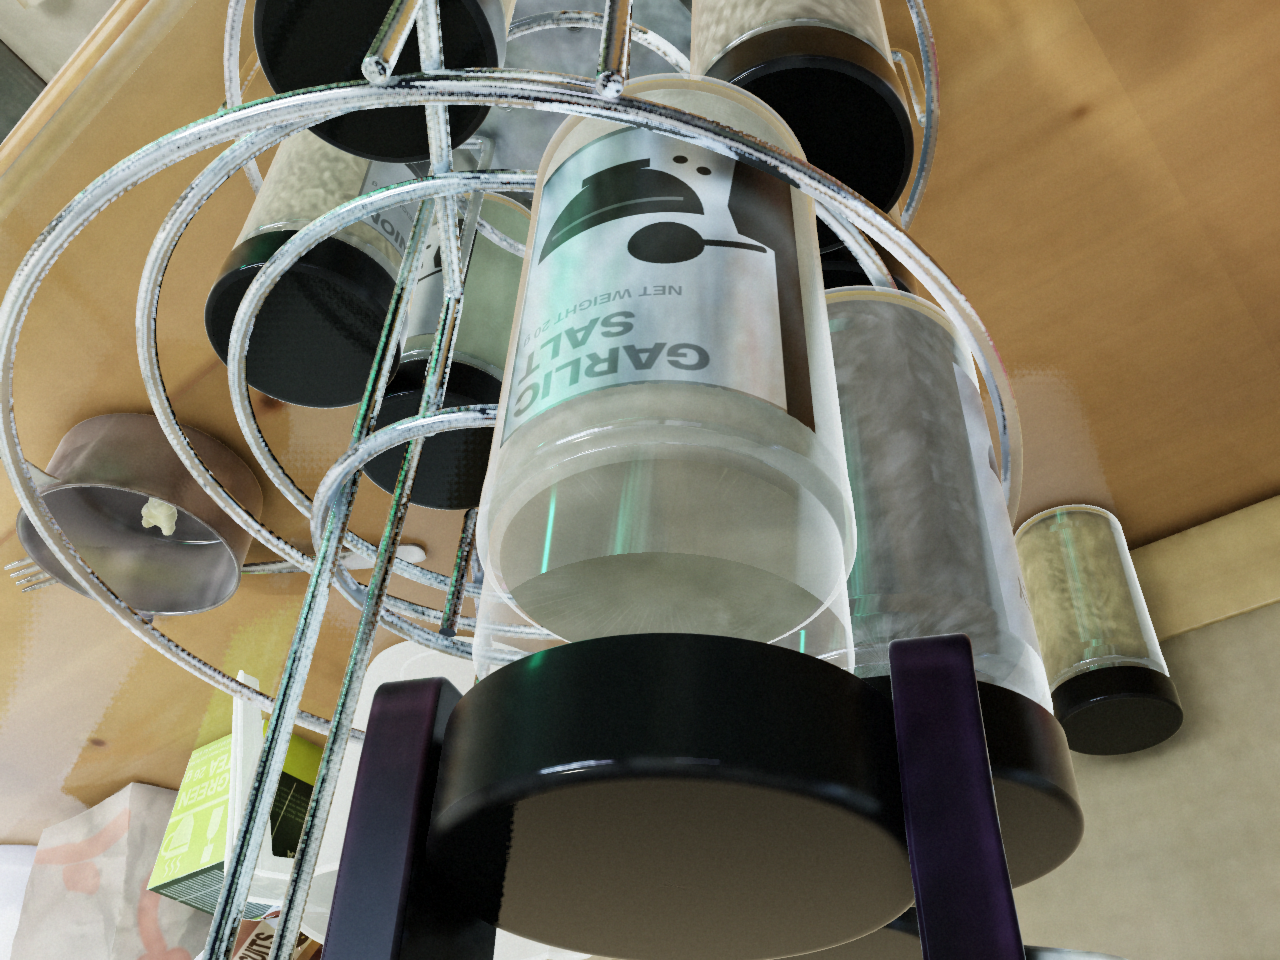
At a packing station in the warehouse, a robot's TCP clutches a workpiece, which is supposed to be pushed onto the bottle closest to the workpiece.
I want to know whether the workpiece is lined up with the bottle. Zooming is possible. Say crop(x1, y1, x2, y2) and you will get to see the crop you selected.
crop(220, 200, 980, 960)
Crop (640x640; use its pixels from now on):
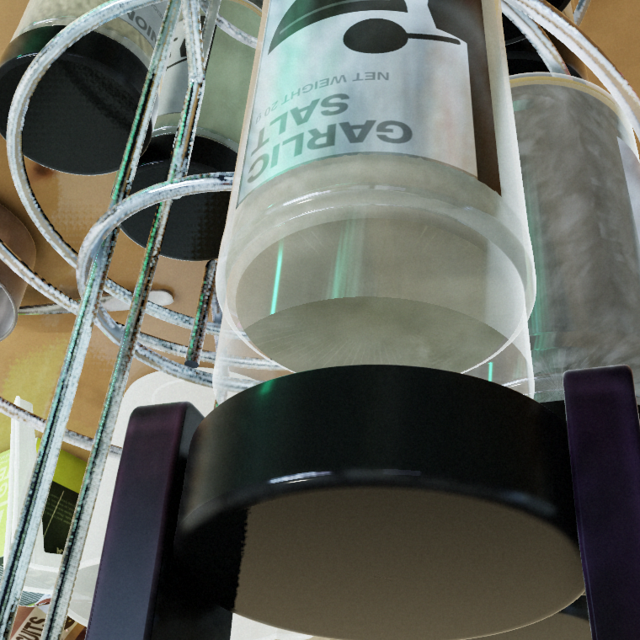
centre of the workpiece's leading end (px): [384, 470]
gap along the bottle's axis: 24.0 mm
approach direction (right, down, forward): [0.04, -0.75, 0.66]
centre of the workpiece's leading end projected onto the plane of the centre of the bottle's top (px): [388, 305]
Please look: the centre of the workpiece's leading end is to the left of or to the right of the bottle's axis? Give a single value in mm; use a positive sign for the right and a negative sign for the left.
1.9
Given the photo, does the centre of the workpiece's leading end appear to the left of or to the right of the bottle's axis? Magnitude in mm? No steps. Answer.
1.9 mm right
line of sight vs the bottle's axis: 53.3°
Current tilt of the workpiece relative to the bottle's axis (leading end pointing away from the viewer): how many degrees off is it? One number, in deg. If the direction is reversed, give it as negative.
-0.3
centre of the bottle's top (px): [374, 314]
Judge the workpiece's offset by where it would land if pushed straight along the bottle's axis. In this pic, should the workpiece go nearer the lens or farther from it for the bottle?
Farther
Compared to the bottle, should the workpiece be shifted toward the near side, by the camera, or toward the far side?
Toward the far side, 2.1 mm.
